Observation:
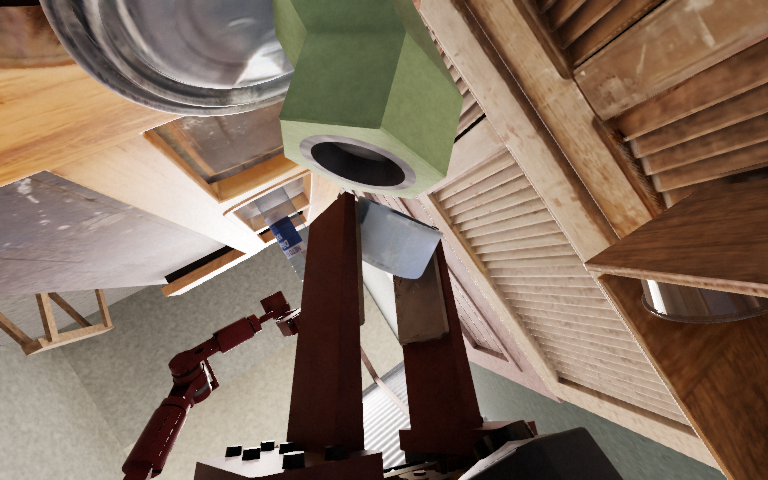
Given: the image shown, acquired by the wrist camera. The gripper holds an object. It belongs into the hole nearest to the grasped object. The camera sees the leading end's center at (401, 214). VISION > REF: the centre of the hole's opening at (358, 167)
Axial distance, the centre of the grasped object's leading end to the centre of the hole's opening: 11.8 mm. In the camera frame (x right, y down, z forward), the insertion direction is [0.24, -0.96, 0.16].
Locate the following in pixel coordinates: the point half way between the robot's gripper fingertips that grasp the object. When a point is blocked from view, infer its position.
(376, 228)

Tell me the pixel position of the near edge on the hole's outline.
(358, 145)

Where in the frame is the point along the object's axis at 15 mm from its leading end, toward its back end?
(383, 253)

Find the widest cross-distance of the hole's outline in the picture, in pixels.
98 px

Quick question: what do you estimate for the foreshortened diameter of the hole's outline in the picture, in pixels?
35 px

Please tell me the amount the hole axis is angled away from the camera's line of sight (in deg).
69°

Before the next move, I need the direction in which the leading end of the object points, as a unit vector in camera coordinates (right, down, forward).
[0.40, -0.90, -0.14]

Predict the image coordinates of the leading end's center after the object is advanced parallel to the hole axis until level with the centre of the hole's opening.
(409, 182)

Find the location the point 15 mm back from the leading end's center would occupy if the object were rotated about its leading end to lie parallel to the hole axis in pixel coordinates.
(391, 256)

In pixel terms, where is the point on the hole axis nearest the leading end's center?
(349, 199)

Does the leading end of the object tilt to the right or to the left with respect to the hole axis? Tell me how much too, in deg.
Right, 9°

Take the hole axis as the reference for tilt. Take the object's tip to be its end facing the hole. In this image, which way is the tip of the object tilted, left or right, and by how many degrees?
Right, 9 degrees

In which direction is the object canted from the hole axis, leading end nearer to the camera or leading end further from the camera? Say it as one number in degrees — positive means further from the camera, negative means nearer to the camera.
-18
